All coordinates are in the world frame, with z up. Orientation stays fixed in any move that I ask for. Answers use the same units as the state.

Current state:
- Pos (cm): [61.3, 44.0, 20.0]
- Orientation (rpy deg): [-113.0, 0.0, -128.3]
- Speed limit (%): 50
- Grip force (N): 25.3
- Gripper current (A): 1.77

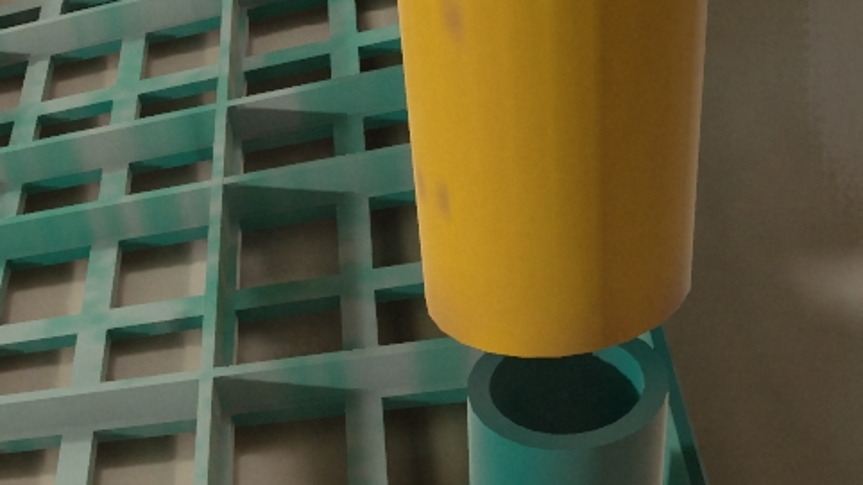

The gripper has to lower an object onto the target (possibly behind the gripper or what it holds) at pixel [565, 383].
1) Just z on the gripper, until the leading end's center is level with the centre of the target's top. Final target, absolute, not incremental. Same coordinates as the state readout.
[61.3, 44.0, 19.1]
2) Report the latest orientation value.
[-113.0, 0.0, -128.3]
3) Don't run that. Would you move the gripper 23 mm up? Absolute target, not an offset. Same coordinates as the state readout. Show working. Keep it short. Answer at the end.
Now at [61.3, 44.0, 20.0]
Move by [0.0, 0.0, 2.3]
x: 61.3 + 0.0 = 61.3
y: 44.0 + 0.0 = 44.0
z: 20.0 + 2.3 = 22.3
=> [61.3, 44.0, 22.3]
